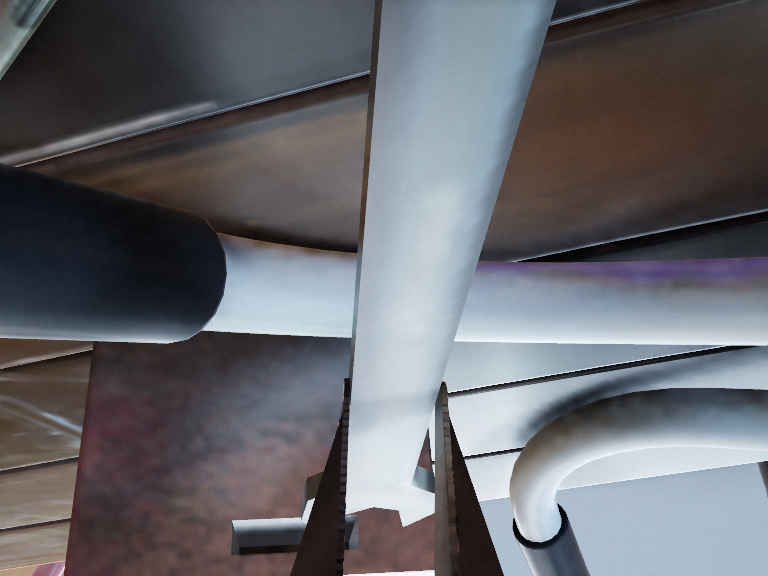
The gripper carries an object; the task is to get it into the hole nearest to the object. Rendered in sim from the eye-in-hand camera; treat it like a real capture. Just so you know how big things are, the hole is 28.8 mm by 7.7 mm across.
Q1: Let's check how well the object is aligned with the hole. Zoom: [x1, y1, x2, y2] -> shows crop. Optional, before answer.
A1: [110, 136, 550, 576]
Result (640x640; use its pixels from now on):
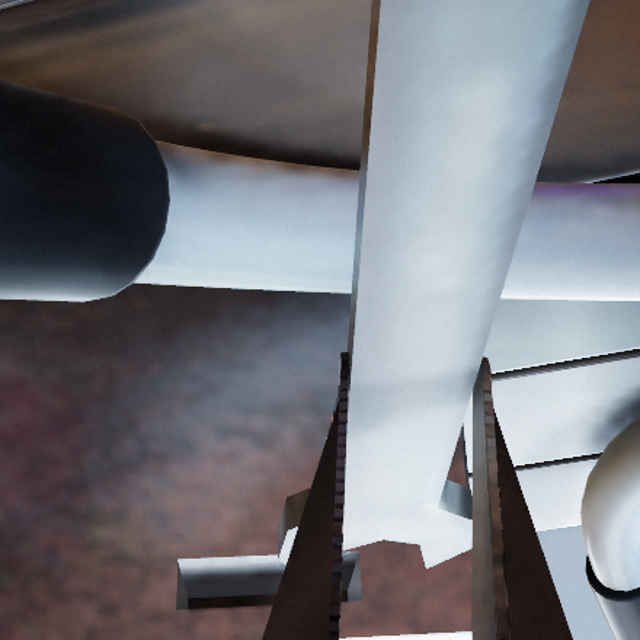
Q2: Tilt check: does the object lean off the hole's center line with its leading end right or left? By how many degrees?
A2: 1° right
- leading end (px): (374, 557)
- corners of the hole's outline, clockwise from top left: (177, 559), (359, 551), (361, 601), (176, 610)
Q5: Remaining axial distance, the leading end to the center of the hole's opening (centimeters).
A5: Hard to tell from nearly end-on: probably 2.80 to 4.80 cm. A side view would help.
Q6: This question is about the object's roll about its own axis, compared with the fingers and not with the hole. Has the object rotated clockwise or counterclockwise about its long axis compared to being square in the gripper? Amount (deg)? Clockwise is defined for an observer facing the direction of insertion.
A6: 5° counterclockwise
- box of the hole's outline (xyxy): [176, 551, 361, 610]
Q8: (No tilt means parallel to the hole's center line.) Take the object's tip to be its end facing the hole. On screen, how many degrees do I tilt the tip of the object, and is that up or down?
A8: 3°, up
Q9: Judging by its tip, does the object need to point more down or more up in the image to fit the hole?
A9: up
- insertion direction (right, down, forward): [-0.10, 0.50, 0.86]
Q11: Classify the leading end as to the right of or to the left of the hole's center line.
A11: right
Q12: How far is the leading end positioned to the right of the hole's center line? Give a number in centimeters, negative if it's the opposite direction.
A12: 1.38
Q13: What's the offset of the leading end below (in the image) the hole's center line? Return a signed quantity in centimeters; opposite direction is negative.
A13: 0.39
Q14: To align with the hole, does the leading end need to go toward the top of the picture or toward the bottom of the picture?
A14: up
